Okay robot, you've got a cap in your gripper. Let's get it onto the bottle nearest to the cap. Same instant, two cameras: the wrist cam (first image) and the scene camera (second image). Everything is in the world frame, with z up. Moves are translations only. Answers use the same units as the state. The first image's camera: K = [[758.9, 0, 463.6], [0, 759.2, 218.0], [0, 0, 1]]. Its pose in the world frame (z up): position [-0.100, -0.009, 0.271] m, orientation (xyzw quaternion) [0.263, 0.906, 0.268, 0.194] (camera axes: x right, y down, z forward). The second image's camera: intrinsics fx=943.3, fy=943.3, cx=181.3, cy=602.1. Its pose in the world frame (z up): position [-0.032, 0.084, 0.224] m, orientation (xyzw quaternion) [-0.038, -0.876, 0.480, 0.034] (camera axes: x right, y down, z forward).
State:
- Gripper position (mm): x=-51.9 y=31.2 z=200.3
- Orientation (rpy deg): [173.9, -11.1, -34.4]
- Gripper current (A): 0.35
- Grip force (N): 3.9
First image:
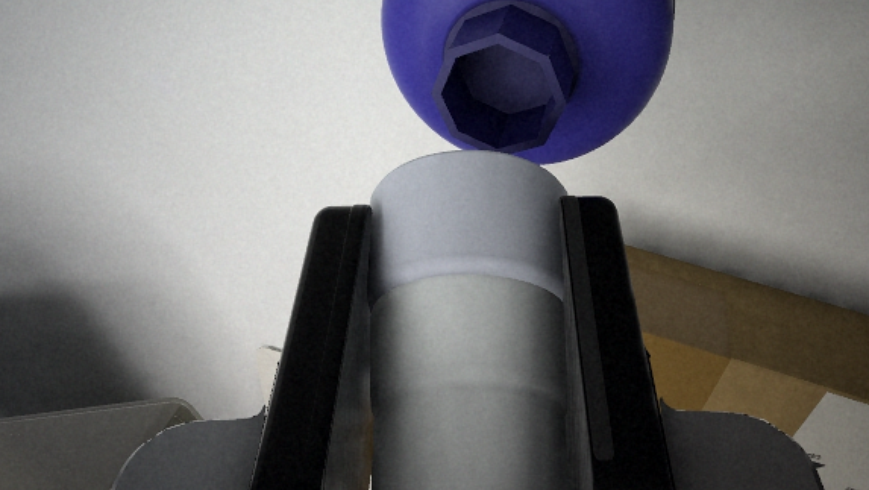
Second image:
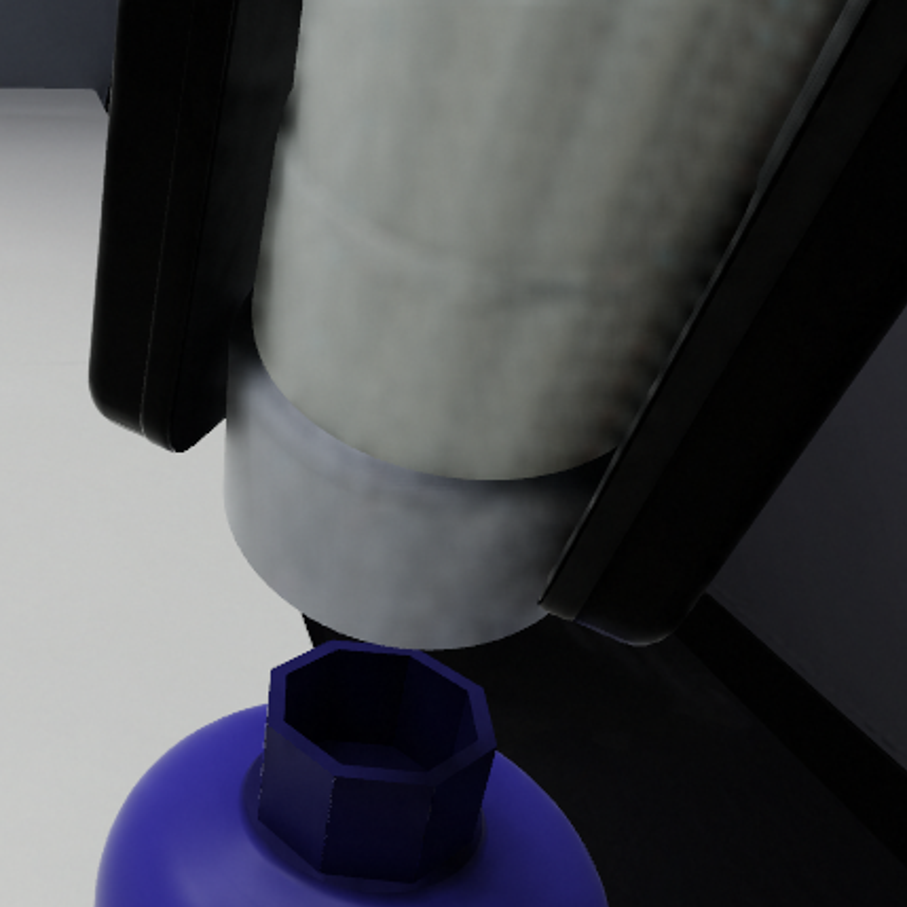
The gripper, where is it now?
x=-51.9 y=31.2 z=200.3
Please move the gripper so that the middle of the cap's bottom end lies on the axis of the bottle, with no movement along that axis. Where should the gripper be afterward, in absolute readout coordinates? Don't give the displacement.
x=-54.0 y=27.8 z=200.3
